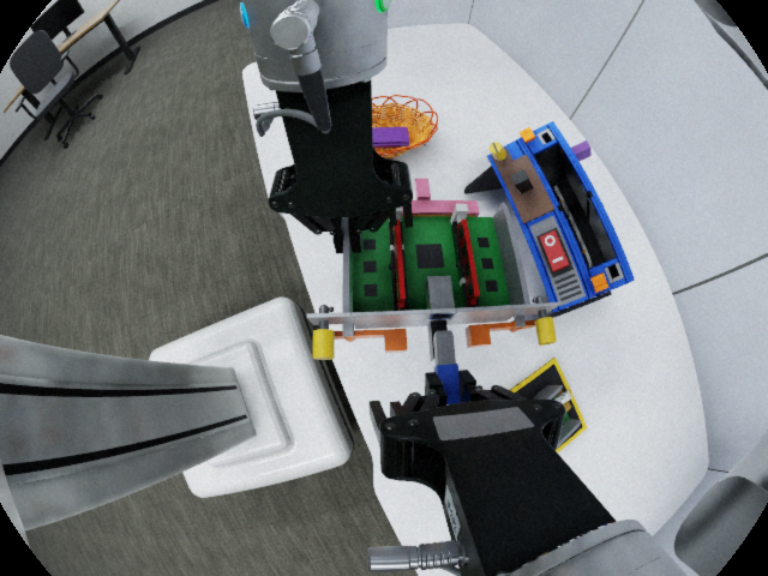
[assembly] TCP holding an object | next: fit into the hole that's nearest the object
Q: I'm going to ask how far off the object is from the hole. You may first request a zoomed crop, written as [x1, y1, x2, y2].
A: [360, 290, 480, 410]
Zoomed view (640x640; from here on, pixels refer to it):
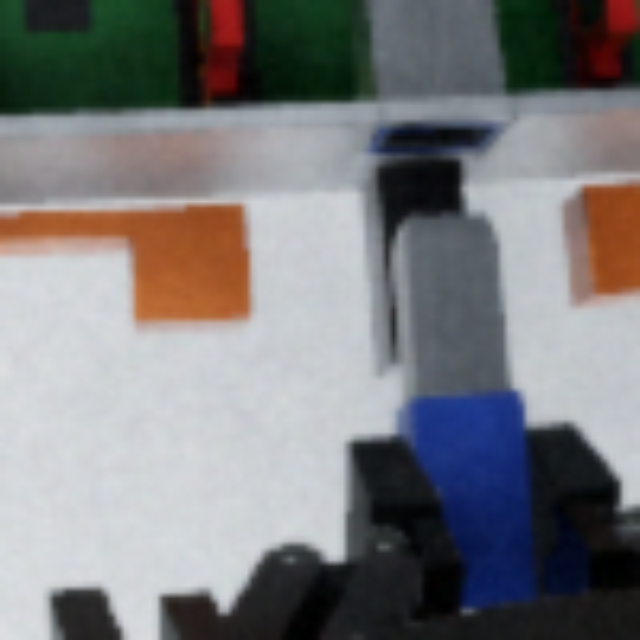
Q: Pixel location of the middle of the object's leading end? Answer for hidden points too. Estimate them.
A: (441, 221)
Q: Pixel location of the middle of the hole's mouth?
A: (435, 139)
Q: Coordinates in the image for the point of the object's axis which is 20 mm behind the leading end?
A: (454, 376)
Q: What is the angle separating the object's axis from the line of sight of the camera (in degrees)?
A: 77
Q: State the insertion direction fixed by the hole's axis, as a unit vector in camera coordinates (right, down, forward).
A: [-0.04, -0.94, 0.35]
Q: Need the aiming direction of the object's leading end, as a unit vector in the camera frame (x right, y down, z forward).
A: [-0.04, -0.93, 0.37]
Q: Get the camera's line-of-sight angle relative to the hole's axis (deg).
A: 76
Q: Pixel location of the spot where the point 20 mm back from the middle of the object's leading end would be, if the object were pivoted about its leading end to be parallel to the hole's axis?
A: (454, 377)
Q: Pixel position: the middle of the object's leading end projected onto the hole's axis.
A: (442, 226)
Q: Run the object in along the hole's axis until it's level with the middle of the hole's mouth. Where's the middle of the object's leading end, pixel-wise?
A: (433, 132)
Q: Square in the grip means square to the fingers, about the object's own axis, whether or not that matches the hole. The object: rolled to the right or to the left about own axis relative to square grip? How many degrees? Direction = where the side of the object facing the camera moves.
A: Hard to tell from this view: probably between 13 degrees left and 19 degrees right. A closer look or another angle would help.
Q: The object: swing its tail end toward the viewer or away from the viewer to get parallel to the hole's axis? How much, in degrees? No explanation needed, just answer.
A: 1 degree away
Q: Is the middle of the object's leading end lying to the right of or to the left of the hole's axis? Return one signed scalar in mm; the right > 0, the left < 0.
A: -0.1
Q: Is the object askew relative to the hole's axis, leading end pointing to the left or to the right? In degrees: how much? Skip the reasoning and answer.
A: 0 degrees
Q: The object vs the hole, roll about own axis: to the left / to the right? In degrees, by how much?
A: Hard to tell from this view: probably between 24 degrees left and 8 degrees right. A closer look or another angle would help.
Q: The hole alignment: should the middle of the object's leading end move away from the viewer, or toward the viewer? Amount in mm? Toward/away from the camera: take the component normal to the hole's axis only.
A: Can't tell exactly from this view: somewhere between 5.0 mm toward and 10.0 mm away. A closer look or another angle would help.
